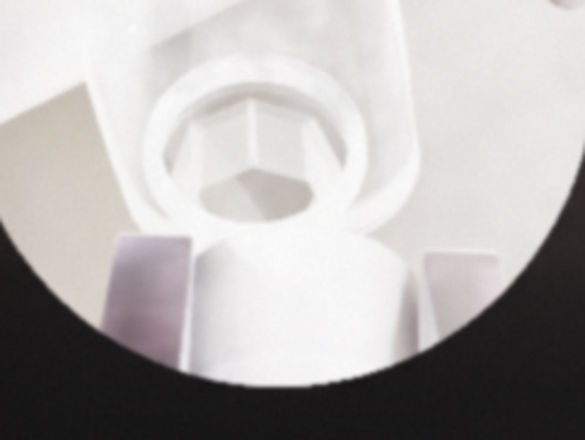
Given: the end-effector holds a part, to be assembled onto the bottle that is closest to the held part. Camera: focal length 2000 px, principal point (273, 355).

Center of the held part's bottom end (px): (298, 298)
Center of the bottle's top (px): (257, 229)
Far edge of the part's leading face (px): (301, 368)
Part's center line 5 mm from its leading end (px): (297, 342)
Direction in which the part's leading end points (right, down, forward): [0.01, -0.82, 0.57]
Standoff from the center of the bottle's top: 1.98 cm
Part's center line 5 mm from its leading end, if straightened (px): (300, 332)
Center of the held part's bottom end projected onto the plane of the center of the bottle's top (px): (291, 179)

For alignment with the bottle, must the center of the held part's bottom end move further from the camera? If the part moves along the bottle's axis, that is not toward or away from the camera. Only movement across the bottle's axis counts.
Yes

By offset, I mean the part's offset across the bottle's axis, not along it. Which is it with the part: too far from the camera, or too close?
Too close to the camera, 6.0 mm.

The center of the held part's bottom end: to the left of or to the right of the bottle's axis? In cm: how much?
Right, 0.37 cm

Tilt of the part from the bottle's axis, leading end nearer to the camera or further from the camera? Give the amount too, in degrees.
Nearer, 16 deg

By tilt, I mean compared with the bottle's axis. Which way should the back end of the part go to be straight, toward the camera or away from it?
Toward the camera, by 16°.
